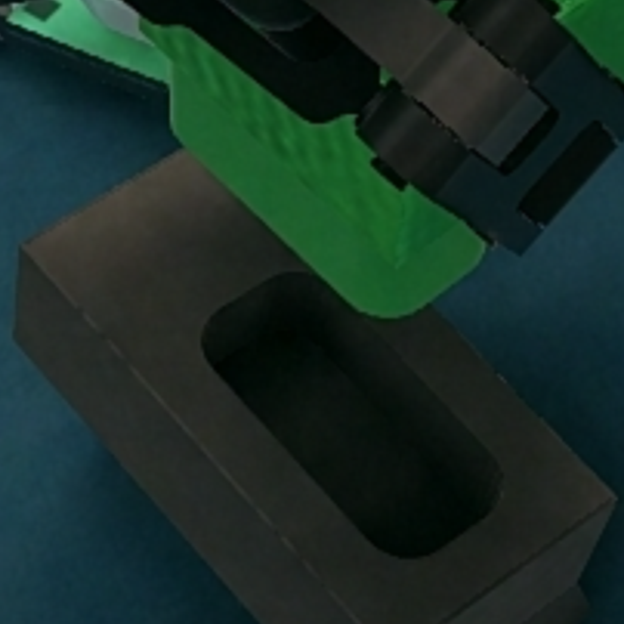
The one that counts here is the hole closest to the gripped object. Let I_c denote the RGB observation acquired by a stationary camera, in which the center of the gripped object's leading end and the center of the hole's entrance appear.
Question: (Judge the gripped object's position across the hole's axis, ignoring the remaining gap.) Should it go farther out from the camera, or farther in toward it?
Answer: Farther in toward the camera, 20 mm.
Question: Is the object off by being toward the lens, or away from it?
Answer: Away from the lens, 20 mm.
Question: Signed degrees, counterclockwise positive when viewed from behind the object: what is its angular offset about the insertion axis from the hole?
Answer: +2
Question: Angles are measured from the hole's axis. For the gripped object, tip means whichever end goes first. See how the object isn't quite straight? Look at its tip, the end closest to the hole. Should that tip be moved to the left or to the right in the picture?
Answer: Left
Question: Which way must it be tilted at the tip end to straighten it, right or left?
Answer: left
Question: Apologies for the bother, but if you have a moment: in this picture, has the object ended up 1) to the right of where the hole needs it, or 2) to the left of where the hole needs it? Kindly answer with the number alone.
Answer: 2
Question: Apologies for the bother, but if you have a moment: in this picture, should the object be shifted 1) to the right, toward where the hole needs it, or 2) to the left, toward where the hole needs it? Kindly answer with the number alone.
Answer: 1
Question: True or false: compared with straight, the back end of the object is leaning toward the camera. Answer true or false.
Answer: true
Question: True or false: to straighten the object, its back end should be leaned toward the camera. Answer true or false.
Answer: false
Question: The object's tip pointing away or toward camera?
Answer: away
